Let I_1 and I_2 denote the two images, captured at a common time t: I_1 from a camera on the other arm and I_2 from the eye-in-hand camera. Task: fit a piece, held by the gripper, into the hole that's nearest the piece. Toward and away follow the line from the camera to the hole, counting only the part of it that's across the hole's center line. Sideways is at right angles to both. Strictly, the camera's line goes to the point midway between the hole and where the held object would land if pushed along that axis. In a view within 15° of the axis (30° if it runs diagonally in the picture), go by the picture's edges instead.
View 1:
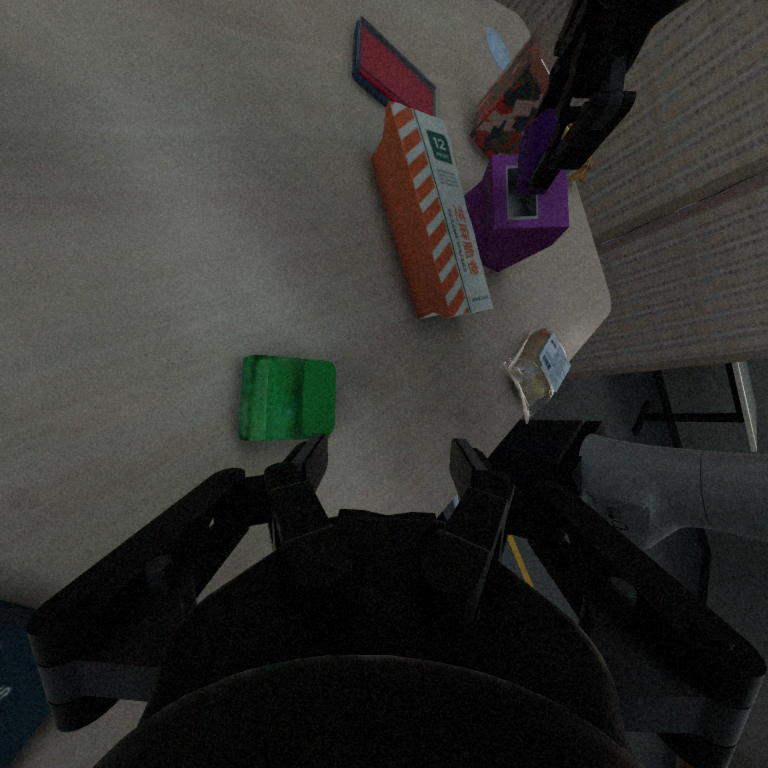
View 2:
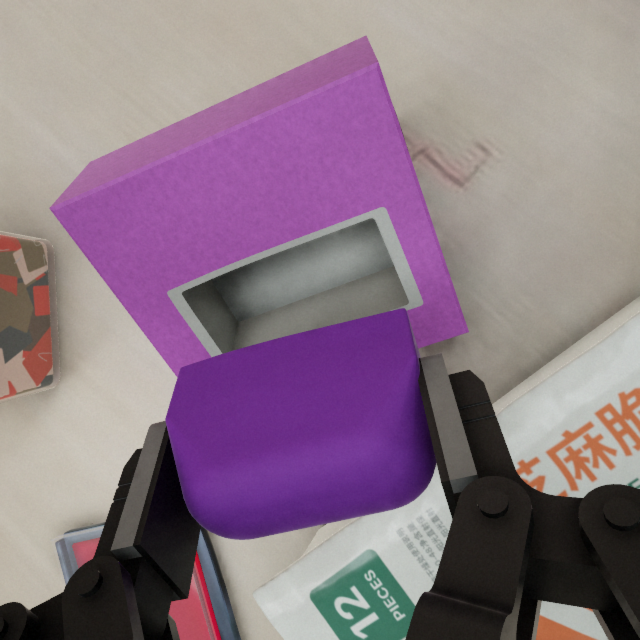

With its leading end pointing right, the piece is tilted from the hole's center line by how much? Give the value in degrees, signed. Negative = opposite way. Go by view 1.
2
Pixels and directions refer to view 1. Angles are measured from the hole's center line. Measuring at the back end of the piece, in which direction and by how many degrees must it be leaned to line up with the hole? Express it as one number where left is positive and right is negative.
-2°
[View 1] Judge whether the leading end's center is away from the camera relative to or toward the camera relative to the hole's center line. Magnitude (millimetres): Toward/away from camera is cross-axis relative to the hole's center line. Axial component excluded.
Toward, 4.0 mm
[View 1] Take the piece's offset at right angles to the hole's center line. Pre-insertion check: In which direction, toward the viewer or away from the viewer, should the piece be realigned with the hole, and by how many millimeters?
Away from the viewer, 4.0 mm
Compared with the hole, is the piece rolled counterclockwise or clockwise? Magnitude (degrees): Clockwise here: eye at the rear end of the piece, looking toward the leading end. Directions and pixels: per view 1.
Clockwise, 5 degrees
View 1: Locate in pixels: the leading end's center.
[531, 169]
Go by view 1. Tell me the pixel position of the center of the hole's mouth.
[522, 191]
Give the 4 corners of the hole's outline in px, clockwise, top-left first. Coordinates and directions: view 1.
[507, 168], [534, 167], [536, 215], [509, 216]
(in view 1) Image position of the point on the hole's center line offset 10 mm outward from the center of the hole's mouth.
[525, 185]
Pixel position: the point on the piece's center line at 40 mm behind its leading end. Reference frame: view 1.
[551, 132]
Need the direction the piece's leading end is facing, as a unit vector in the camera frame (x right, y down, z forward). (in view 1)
[0.08, 0.09, 0.99]
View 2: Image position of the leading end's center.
[306, 376]
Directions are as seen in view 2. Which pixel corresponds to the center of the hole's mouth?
[295, 297]
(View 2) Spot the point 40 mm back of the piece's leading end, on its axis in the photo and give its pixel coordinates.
[306, 501]
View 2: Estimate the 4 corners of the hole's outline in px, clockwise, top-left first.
[178, 290], [374, 215], [409, 303], [229, 365]
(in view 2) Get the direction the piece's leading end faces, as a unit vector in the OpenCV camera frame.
[-0.02, -0.61, 0.80]
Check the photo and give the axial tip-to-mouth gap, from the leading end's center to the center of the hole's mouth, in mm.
33.6 mm
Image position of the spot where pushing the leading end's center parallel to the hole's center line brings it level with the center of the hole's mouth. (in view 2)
[307, 306]
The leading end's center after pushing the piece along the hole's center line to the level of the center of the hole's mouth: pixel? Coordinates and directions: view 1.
[518, 193]
